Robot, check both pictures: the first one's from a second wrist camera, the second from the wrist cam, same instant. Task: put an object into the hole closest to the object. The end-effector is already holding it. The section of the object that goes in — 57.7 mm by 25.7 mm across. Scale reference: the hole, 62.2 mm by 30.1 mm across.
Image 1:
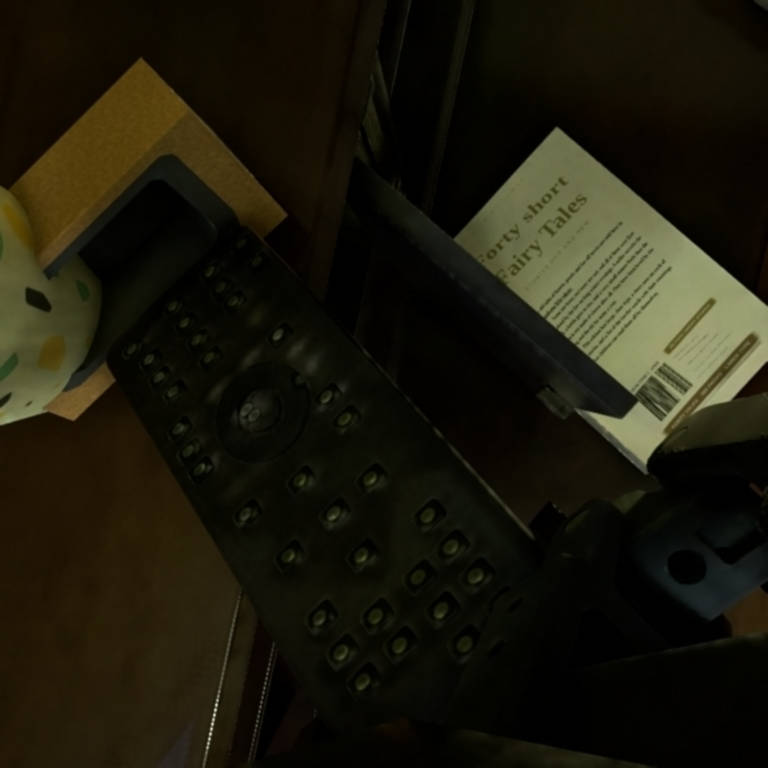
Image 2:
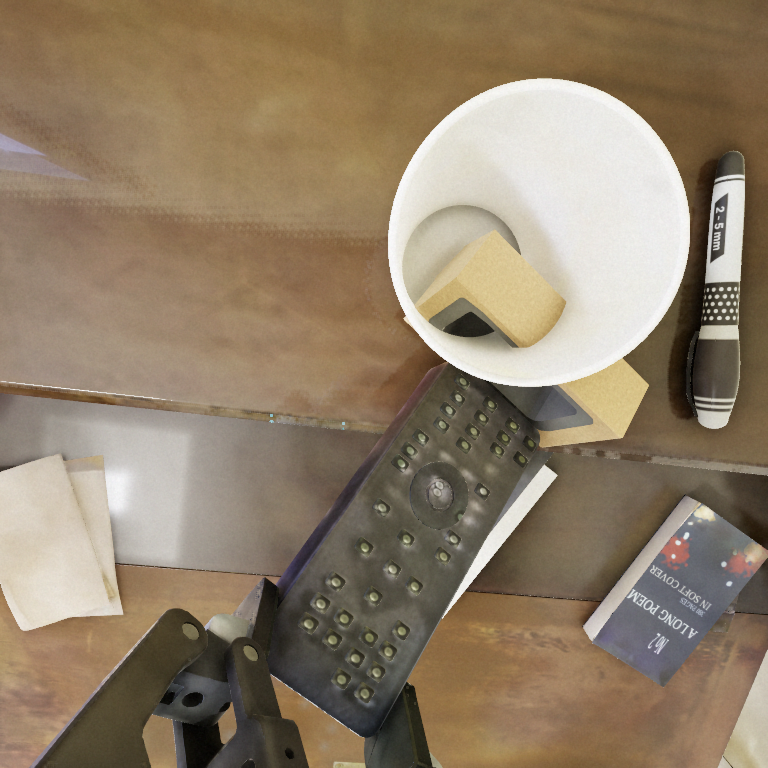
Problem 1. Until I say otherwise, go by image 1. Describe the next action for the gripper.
Shift the object 16 mm left and 20 mm closer to the camera. Then push it straight in.
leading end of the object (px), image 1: [193, 303]
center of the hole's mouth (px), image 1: [113, 284]
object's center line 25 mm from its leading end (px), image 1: [232, 355]
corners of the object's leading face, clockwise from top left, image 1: [102, 349], [235, 221], [276, 261], [154, 377]
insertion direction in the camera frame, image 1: [-0.56, -0.66, 0.50]
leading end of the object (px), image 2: [487, 398]
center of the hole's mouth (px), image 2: [505, 371]
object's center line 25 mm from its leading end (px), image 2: [460, 440]
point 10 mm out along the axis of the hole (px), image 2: [494, 388]
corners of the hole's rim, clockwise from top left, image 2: [436, 331], [472, 309], [580, 413], [533, 422]
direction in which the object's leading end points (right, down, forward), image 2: [0.56, -0.74, 0.38]
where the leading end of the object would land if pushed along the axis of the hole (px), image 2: [489, 394]
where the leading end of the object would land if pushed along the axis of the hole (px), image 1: [189, 298]

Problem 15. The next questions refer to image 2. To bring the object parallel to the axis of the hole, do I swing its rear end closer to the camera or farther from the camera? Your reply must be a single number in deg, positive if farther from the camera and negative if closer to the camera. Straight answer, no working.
-1
